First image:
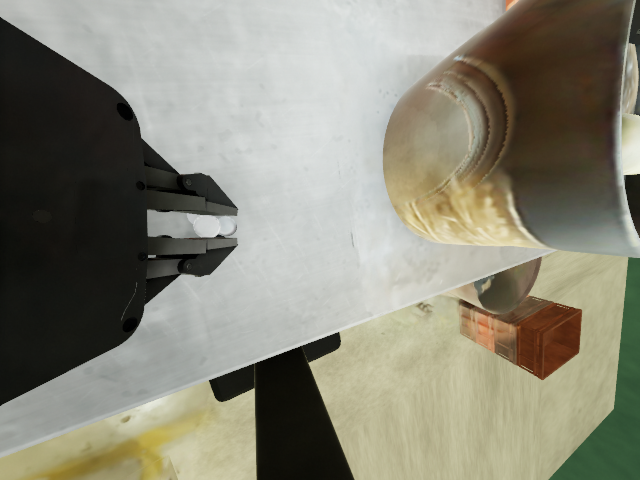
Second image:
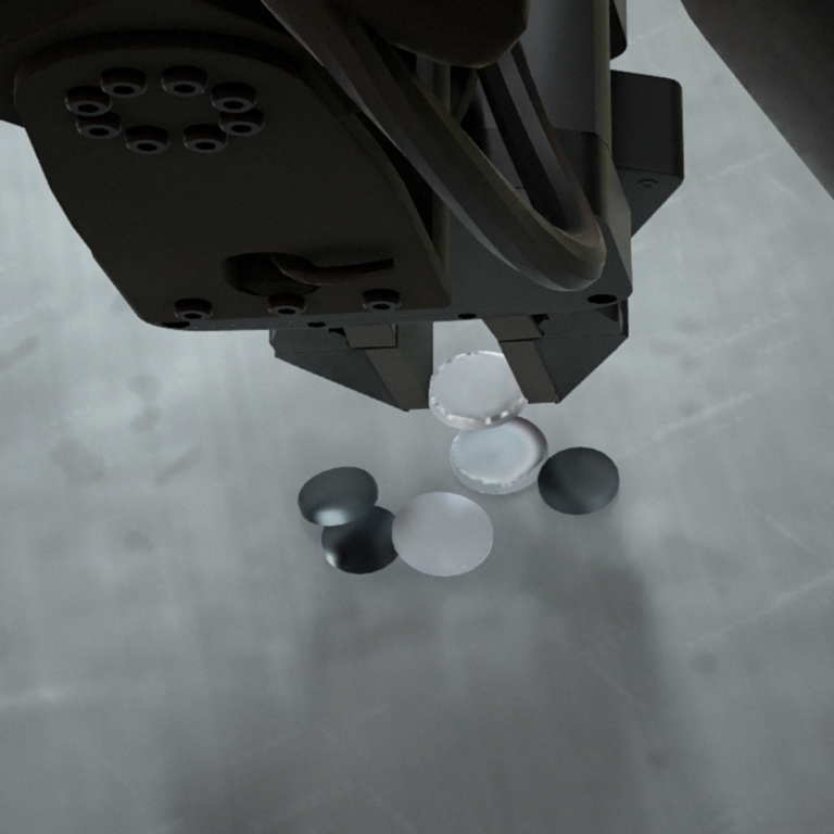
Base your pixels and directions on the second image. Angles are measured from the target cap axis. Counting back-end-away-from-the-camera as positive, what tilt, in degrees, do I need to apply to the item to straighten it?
-4 degrees
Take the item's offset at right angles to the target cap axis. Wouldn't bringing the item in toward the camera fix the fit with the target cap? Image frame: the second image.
No
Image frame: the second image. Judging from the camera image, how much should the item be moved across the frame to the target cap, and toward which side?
2.5 mm toward the right
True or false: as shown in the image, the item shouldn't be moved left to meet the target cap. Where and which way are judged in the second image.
True
